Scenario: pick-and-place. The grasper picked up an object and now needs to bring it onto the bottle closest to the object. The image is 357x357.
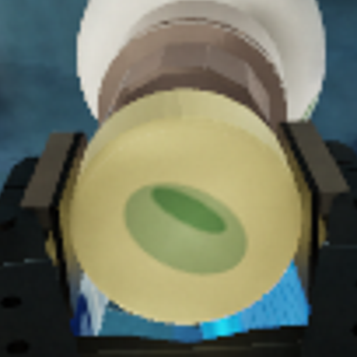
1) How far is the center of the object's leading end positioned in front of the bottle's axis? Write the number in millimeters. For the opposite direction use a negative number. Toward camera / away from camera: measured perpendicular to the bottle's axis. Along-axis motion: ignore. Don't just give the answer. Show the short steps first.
Leading end at (184, 187), bottle at (187, 145)
Gap along the axis ≈ 9.7 mm
Pushed straight on, it lands at (187, 163)
Its miss has a component of 18.2 px away from the viewer
Scale that way ≈ 4.39 px/mm
Offset = 18.2 / 4.39 = 4.1 mm
=> -4.1
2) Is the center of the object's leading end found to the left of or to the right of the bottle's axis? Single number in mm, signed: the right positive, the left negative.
0.7
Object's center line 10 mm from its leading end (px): (185, 210)
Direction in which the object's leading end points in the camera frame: [-0.02, -0.27, 0.96]
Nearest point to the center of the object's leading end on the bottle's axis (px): (183, 168)
